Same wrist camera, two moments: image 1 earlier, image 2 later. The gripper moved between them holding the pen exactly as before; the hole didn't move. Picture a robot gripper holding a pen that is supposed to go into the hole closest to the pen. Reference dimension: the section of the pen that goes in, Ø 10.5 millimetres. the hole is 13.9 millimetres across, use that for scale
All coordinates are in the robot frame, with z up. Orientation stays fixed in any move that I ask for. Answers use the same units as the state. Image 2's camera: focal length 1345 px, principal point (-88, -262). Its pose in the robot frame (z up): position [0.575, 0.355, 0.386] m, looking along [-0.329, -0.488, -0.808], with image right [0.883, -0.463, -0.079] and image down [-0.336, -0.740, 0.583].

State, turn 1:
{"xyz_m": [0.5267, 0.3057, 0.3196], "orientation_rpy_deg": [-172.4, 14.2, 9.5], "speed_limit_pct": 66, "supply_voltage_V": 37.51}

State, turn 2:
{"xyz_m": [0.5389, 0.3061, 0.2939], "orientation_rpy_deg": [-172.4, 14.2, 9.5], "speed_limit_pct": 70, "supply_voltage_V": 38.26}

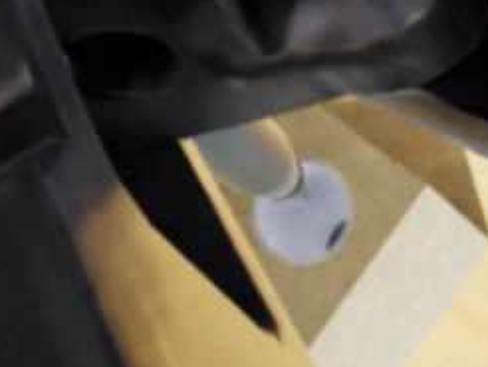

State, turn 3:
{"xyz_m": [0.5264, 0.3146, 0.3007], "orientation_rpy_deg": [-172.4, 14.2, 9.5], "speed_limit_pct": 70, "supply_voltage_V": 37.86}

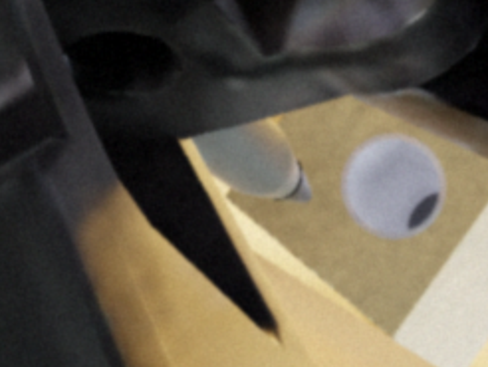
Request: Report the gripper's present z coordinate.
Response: 0.3007 m
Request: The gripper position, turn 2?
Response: [0.5389, 0.3061, 0.2939]
